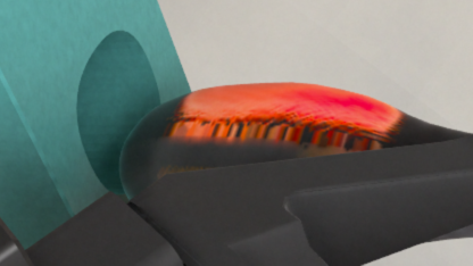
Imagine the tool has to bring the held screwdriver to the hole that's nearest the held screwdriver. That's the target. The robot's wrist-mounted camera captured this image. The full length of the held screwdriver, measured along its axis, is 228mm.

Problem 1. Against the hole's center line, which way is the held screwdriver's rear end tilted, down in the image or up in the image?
Down
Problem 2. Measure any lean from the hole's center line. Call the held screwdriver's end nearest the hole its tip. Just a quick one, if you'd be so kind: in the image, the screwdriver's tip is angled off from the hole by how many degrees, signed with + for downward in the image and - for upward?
-3°
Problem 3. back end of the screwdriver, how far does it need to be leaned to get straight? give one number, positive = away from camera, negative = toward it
+6°
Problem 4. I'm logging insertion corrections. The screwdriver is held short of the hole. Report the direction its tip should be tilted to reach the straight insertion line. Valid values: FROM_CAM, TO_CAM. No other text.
TO_CAM
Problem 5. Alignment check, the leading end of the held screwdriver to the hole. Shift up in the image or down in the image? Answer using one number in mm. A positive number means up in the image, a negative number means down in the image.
11
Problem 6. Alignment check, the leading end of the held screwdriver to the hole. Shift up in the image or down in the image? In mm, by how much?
Up, 11 mm
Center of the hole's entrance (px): (122, 111)
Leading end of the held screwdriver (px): (140, 163)
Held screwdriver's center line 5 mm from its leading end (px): (160, 165)
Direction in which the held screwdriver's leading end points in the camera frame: [-0.83, 0.01, 0.55]
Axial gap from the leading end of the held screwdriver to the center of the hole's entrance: 5 mm
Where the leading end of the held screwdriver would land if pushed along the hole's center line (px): (121, 163)
